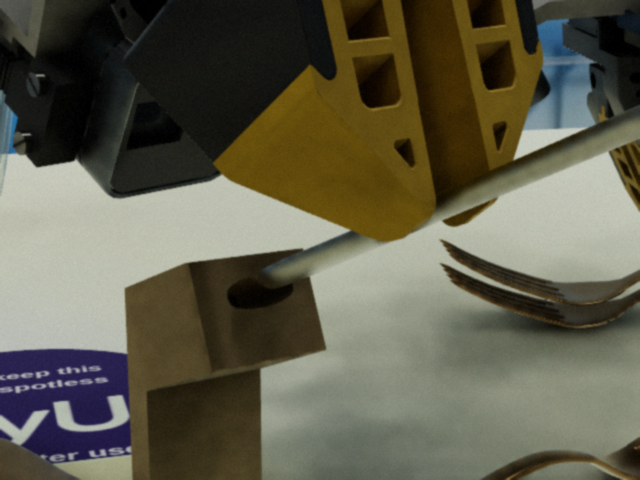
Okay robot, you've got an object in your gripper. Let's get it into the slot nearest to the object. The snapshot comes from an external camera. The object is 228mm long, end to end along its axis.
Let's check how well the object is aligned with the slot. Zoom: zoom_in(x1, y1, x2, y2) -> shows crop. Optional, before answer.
zoom_in(210, 190, 400, 380)
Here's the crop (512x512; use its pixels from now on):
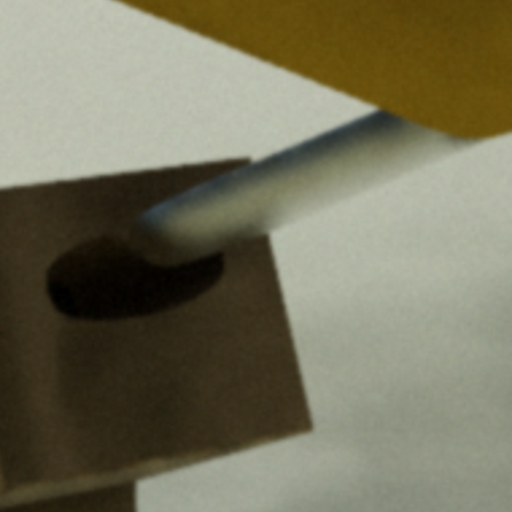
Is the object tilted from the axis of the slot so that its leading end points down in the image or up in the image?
down
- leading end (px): (165, 239)
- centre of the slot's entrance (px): (136, 272)
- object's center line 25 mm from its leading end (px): (347, 160)
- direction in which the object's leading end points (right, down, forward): [-0.61, 0.27, 0.74]
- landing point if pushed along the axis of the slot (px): (130, 252)
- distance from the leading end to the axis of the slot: 1.8 mm
